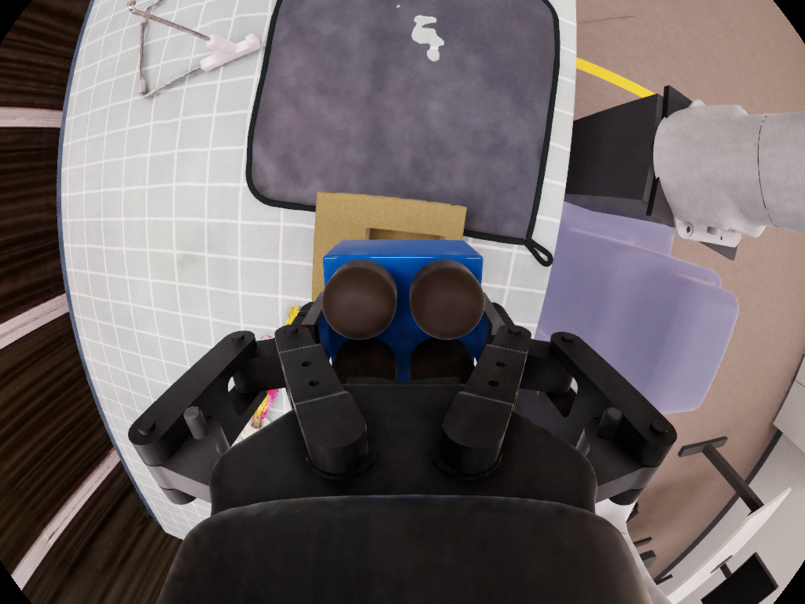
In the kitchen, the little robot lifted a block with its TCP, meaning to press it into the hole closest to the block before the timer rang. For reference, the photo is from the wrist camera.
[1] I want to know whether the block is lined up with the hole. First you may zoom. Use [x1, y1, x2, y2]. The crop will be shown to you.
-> [290, 160, 520, 390]
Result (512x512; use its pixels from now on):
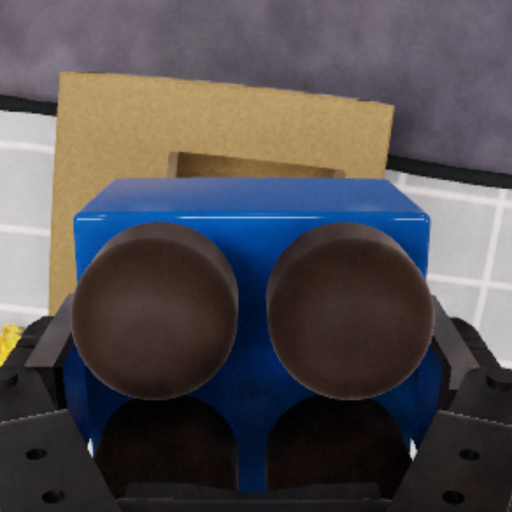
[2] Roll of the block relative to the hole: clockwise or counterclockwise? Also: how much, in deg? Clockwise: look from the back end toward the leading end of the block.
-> Counterclockwise, 6.2°
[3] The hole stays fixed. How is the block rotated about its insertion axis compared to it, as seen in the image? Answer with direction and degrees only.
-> counterclockwise 6.2 degrees
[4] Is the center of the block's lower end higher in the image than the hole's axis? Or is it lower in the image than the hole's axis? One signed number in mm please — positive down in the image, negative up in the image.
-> -9
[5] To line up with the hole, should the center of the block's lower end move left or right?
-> Left
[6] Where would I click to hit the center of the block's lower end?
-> (250, 310)
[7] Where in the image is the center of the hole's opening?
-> (248, 245)
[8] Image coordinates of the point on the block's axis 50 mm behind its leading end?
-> (252, 409)
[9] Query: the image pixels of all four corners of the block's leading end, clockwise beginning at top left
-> (110, 178), (390, 178), (374, 427), (125, 427)
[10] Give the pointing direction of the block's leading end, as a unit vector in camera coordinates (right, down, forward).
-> [-0.01, -0.34, 0.94]
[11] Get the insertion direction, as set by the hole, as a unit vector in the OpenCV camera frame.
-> [0.01, -0.32, 0.95]
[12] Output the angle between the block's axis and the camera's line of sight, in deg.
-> 19.1°
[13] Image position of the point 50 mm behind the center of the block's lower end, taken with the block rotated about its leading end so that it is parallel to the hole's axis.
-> (248, 405)
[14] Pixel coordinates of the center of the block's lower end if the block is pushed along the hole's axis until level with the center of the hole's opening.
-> (252, 222)
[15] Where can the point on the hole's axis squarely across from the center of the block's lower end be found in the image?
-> (243, 346)
